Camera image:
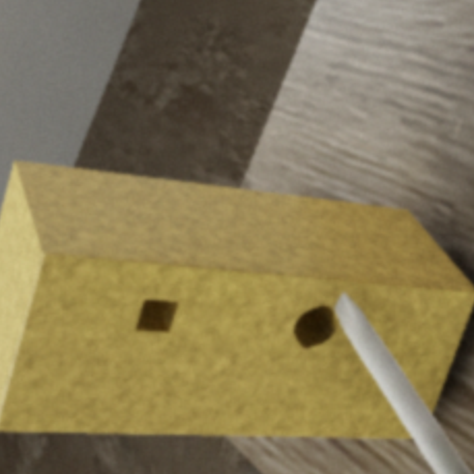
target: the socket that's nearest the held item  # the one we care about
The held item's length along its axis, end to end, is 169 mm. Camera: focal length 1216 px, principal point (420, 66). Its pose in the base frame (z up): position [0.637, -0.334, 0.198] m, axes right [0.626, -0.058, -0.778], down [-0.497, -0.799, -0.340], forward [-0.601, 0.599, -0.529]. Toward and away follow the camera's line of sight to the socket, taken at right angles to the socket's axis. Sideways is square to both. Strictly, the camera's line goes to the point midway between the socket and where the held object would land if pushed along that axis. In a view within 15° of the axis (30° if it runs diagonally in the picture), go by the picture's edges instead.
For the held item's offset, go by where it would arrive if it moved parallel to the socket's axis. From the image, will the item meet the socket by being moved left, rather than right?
Yes
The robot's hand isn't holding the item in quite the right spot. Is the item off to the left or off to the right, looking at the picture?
It's off to the right.
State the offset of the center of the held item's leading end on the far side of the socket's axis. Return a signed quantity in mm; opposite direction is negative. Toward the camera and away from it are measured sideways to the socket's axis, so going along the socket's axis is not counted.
-5.2
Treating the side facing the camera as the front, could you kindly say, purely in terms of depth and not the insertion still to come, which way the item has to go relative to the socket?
Toward the back
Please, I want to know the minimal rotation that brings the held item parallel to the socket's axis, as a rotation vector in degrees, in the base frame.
[-4, -3, 4]
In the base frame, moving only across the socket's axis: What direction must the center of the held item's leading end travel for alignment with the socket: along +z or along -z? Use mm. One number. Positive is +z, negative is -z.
-0.6
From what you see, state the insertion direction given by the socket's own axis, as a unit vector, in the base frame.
[-0.58, 0.82, 0.00]
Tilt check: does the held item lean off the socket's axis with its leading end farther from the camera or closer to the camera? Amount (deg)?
Closer, 6 degrees
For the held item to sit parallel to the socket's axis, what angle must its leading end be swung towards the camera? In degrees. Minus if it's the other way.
-6
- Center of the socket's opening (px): (315, 326)
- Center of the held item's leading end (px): (339, 301)
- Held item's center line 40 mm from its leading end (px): (429, 436)
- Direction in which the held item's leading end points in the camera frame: [-0.45, -0.45, 0.77]
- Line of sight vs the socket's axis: 39 degrees
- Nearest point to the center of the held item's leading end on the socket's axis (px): (322, 337)
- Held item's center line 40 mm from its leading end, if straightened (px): (420, 421)
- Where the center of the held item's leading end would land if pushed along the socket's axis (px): (333, 291)
